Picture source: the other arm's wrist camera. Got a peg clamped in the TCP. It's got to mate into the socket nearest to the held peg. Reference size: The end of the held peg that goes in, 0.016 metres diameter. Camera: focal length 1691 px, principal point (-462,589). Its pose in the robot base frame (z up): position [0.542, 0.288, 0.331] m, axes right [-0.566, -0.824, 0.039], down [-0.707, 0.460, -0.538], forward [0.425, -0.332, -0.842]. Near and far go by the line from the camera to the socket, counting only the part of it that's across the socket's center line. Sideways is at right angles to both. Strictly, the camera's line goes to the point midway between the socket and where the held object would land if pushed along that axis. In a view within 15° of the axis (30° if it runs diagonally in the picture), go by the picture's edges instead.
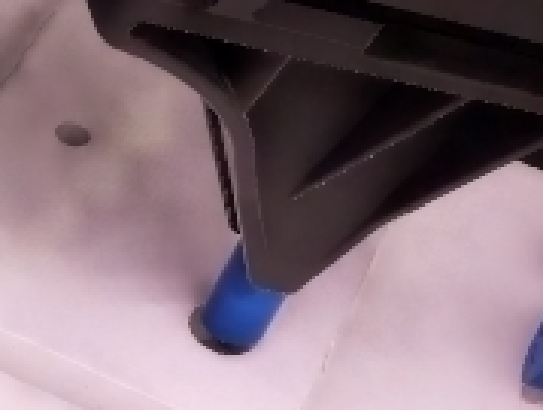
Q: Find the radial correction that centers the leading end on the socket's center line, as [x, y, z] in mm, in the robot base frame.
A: [0.5, 1.6, 0.0]

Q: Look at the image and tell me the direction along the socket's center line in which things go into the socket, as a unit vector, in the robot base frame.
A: [0.00, 0.00, -1.00]

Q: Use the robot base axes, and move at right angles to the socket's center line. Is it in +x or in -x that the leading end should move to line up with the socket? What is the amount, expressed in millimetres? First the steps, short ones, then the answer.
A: Move right ≈ -1.1 mm, along [-0.92, -0.38, 0.00]
Move away from the camera ≈ -1.3 mm, along [0.38, -0.92, 0.00]
x: -1.1 × -0.92 + -1.3 × 0.38 = 0.5 mm
=> +x, 0.5 mm

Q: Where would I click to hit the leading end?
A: (232,322)

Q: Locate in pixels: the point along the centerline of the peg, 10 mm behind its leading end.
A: (248,294)

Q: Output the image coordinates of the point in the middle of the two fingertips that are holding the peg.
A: (260,261)

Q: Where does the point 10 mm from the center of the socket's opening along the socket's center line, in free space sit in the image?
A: (239,300)

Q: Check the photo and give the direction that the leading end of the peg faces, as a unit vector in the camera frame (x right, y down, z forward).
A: [-0.04, 0.54, 0.84]

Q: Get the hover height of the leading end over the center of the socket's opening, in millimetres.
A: 1.8 mm

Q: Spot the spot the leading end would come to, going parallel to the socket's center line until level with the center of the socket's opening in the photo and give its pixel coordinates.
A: (229,327)

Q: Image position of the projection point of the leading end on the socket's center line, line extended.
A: (226,323)

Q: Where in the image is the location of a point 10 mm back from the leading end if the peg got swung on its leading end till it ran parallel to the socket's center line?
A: (248,294)

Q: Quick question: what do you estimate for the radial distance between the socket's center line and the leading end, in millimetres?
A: 1.7 mm
